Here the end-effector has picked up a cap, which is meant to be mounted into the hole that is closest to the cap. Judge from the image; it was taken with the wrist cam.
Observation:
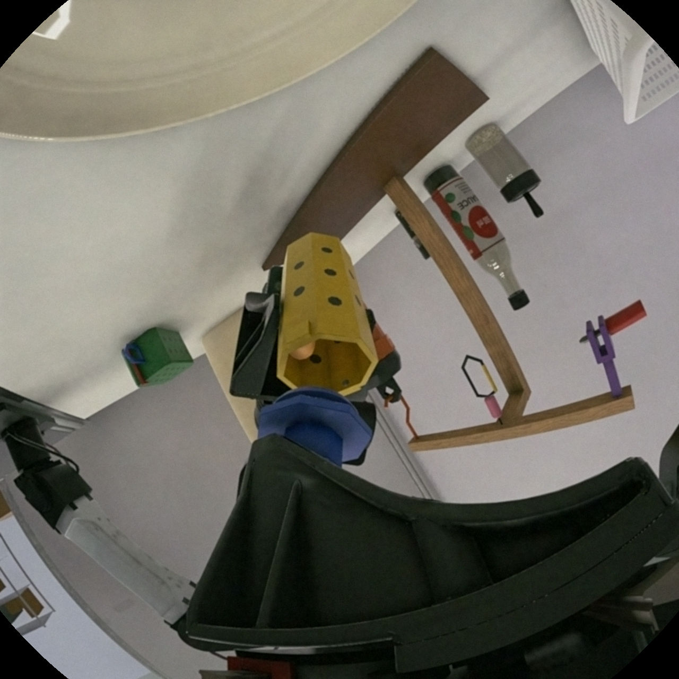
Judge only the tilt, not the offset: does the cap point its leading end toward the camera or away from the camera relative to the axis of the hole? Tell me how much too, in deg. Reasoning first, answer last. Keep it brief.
Leading end at [315, 411]
10 mm back along its center line: [313, 429]
If it were straight, that would be at [317, 431]
The difference has a component of 1.2 px toward the camera
At about 1.05 px/mm, that's 1.2 / 1.05 = 1.1 mm
Its rear end leans asin(1.1 / 10) = 6° that way, so its leading end points away from the camera
Final answer: 6° away
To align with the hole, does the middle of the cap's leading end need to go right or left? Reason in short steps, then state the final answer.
Leading end at [315, 411], hole at [327, 369]
Gap along the axis ≈ 20.0 mm
Pushed straight in, it lands at [313, 376]
Its miss has a component of 14.7 px left
Scale that way ≈ 2.06 px/mm
Offset = 14.7 / 2.06 = 7.1 mm
Final answer: Right
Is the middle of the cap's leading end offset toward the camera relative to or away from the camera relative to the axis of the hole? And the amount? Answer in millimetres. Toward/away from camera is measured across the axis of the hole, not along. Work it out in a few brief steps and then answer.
Leading end at [315, 411], hole at [327, 369]
Gap along the axis ≈ 20.0 mm
Pushed straight in, it lands at [313, 376]
Its miss has a component of 6.1 px away from the camera
Scale that way ≈ 1.27 px/mm
Offset = 6.1 / 1.27 = 4.8 mm
Final answer: 4.8 mm away
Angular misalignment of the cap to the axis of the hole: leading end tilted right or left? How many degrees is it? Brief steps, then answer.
Leading end at [315, 411]
10 mm back along its center line: [313, 429]
If it were straight, that would be at [317, 431]
The difference has a component of 3.4 px left
At about 2.32 px/mm, that's 3.4 / 2.32 = 1.5 mm
Its rear end leans asin(1.5 / 10) = 9° that way, so its leading end points right
Final answer: 9° right
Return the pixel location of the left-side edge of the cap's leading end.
[276, 409]
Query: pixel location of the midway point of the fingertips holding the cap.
[304, 446]
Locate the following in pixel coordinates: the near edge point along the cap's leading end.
[313, 384]
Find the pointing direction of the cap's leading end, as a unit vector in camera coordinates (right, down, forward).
[0.04, -0.63, 0.78]
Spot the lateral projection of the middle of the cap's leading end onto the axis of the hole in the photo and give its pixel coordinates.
[331, 404]
